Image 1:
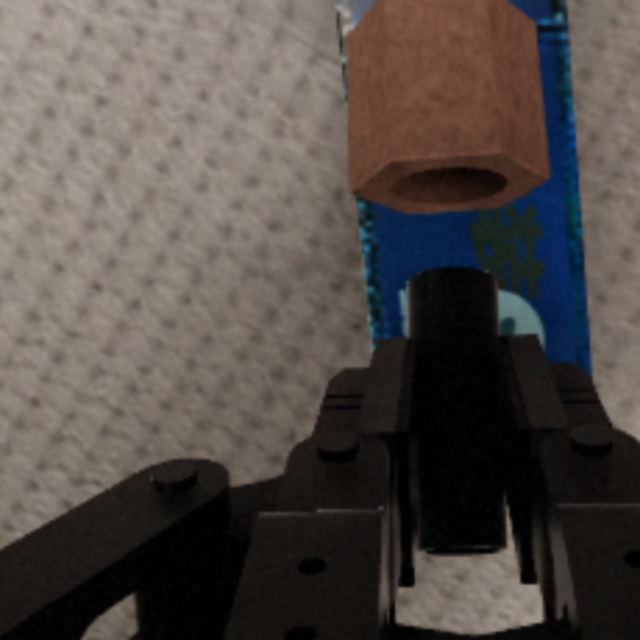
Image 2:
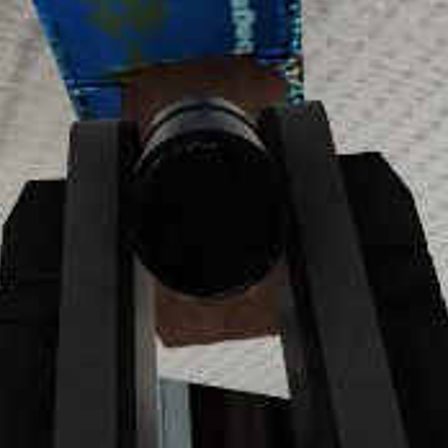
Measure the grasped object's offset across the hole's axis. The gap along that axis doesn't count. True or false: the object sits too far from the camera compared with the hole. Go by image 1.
True

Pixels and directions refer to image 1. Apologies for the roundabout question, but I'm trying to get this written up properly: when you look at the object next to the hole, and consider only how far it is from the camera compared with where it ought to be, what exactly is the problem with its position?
It's too far from the camera

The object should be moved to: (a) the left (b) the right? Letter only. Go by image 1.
b

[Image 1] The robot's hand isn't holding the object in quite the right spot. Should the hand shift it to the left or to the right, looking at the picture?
It should shift it to the right.

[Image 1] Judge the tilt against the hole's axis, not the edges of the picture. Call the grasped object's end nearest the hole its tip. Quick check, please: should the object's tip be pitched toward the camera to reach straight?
Yes

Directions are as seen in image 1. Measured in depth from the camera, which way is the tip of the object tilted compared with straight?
Away from the camera

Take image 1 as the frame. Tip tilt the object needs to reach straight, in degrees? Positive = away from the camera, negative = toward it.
-9°
